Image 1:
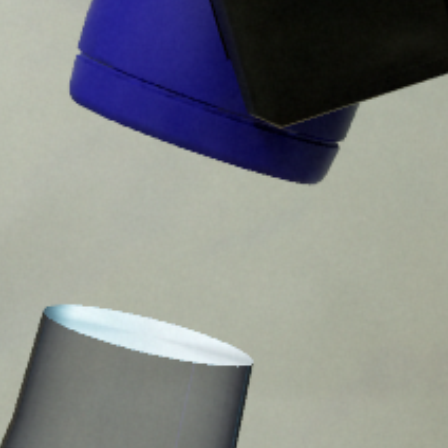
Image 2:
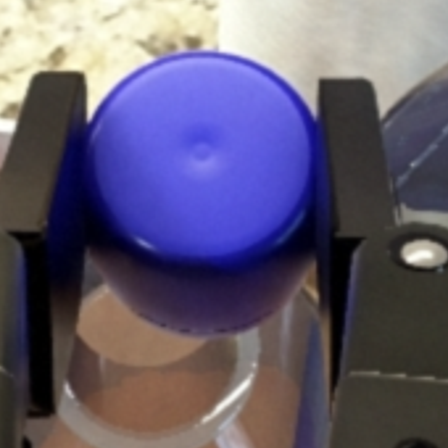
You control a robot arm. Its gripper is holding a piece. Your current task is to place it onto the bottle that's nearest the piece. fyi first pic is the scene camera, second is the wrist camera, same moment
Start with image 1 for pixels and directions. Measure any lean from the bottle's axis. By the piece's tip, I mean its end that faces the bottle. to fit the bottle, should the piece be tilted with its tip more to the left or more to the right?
right

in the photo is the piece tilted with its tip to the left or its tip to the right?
left

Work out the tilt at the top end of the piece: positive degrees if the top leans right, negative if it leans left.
+6.0°

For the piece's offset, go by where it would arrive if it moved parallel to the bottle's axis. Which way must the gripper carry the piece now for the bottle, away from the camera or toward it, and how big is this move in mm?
Toward the camera, 8 mm.

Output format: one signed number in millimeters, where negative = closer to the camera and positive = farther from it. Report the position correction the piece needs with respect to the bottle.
-8

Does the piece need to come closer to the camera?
Yes.
